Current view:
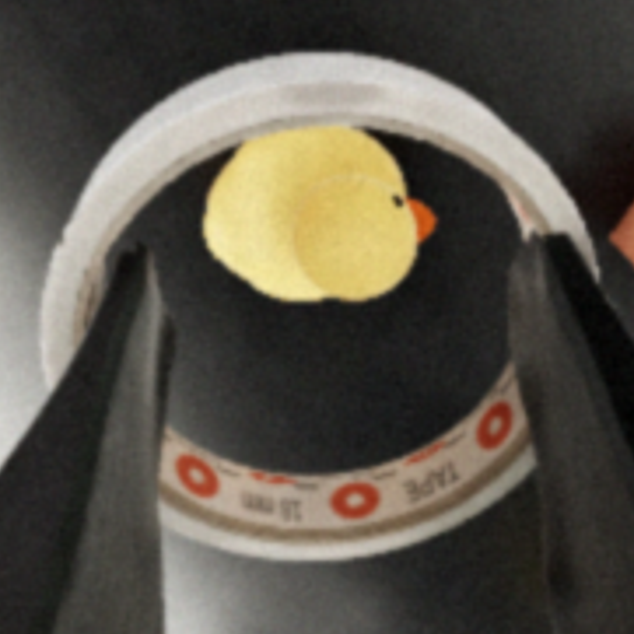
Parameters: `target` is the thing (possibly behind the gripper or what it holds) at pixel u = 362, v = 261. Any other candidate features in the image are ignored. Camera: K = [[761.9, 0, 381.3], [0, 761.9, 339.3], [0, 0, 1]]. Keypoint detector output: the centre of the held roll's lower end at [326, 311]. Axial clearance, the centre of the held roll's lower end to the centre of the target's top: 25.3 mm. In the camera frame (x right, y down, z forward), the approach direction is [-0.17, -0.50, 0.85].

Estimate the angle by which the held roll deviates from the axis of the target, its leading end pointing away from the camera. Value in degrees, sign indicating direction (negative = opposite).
0
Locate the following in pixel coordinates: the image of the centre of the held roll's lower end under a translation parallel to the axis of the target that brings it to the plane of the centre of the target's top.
[313, 253]
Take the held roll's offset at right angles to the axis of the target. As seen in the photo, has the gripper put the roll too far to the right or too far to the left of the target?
It has put it too far to the left.
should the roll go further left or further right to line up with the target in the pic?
further right
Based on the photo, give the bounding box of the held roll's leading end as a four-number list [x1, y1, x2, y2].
[62, 52, 561, 497]
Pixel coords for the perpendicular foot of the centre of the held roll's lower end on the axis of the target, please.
[382, 319]
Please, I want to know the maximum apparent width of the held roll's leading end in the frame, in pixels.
500 px
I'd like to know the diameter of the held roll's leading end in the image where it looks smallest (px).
442 px
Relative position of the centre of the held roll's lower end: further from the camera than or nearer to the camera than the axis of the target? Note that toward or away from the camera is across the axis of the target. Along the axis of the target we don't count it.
Nearer
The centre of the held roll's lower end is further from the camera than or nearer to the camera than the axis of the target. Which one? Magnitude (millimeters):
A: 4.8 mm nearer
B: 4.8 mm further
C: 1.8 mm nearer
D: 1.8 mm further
A
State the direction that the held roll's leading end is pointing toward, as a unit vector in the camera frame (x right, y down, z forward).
[-0.16, -0.51, 0.84]
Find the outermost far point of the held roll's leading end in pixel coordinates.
[380, 487]
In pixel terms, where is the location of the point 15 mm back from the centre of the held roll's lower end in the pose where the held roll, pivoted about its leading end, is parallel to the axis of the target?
[335, 354]
